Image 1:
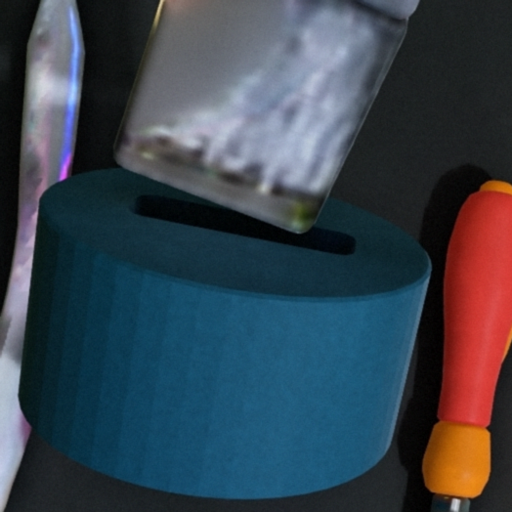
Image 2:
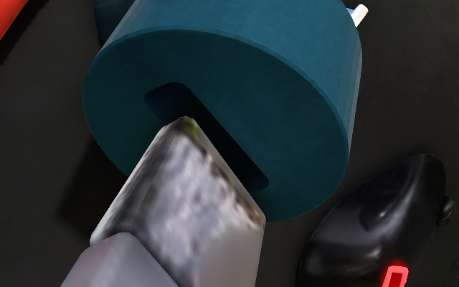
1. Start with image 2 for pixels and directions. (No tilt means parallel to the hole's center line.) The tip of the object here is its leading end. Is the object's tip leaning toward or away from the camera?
It's leaning away from the camera.

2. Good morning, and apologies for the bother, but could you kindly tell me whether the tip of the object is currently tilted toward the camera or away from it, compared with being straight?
Away

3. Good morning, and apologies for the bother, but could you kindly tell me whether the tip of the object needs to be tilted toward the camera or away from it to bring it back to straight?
Toward

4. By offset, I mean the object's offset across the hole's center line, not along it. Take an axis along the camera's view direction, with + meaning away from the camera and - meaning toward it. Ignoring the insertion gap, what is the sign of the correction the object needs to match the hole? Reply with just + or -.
-

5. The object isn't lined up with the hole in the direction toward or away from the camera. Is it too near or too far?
Too far

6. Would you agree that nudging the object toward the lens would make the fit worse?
No

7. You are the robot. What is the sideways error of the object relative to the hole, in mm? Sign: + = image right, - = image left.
+4 mm
